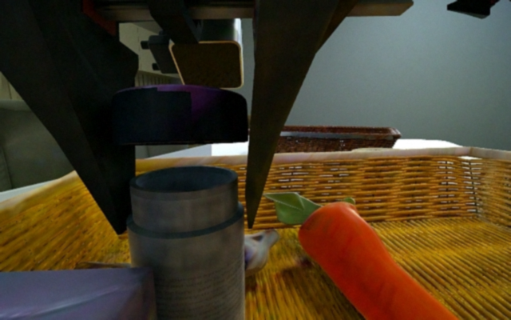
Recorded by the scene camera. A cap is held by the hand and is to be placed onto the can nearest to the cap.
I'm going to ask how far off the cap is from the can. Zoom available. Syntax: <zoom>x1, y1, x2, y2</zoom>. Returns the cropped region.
<zoom>50, 30, 270, 250</zoom>
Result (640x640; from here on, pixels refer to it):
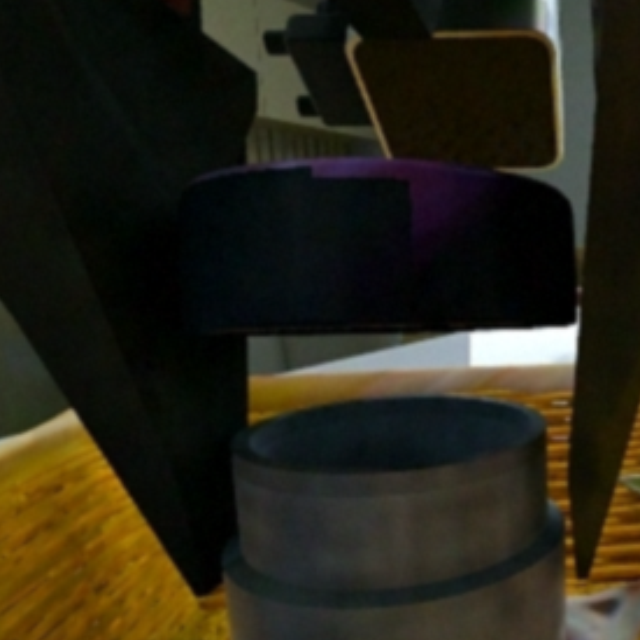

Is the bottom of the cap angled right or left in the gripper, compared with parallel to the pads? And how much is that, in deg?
0°

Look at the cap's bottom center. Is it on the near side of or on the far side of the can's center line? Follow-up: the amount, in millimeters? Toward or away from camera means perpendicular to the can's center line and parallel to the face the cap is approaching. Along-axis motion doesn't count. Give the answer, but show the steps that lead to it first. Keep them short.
Bottom at [394, 330], can at [397, 426]
Gap along the axis ≈ 12.3 mm
Pushed straight on, it lands at [399, 420]
Its miss has a component of 5.7 px to the far side
Scale that way ≈ 1.78 px/mm
Offset = 5.7 / 1.78 = 3.2 mm
=> far side, 3.2 mm

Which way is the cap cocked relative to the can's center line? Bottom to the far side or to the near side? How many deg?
near side, 8°
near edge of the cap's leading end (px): [395, 325]
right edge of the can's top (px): [545, 415]
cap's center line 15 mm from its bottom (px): [389, 217]
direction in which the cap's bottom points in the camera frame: [0.03, 1.00, 0.05]
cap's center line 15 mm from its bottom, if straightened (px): [387, 216]
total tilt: 8°
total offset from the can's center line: 3.2 mm
